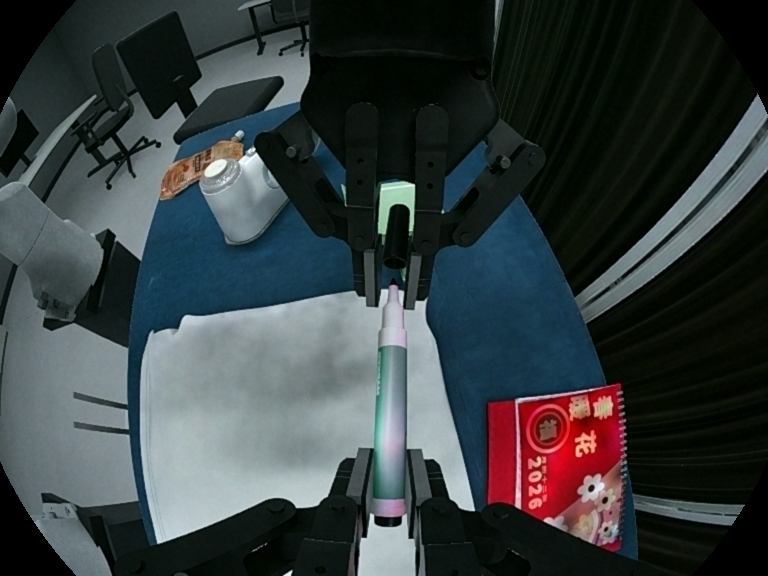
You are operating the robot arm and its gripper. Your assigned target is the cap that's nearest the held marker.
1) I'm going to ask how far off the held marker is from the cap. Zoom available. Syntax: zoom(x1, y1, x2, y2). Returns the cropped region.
zoom(340, 230, 440, 330)
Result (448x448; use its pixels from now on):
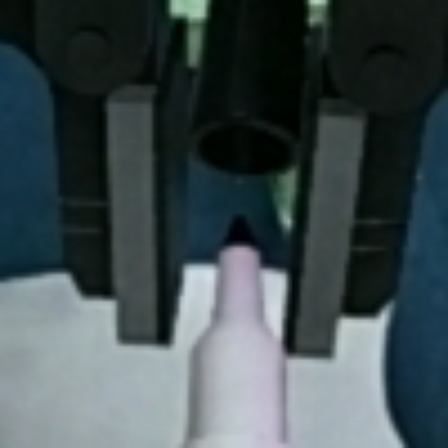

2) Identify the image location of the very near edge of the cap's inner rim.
[246, 126]

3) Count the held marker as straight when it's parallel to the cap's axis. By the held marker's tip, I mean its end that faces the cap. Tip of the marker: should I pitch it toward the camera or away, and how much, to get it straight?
Toward, 7°

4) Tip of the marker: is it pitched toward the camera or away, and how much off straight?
Away, 7°

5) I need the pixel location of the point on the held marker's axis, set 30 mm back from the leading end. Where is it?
[236, 428]

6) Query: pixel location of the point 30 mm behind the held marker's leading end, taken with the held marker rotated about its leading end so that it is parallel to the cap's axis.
[217, 439]

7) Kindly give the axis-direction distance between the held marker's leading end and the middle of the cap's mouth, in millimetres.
10.5 mm

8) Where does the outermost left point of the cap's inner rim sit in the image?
[197, 146]

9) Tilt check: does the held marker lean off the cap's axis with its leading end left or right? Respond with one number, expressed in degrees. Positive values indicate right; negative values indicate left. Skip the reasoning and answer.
-4

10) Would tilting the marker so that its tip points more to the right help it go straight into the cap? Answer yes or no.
yes

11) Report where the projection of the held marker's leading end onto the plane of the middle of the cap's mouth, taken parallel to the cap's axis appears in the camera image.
[246, 150]

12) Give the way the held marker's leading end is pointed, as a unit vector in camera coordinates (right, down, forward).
[0.03, -0.84, 0.55]

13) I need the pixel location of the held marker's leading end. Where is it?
[239, 219]

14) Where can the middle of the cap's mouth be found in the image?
[244, 151]
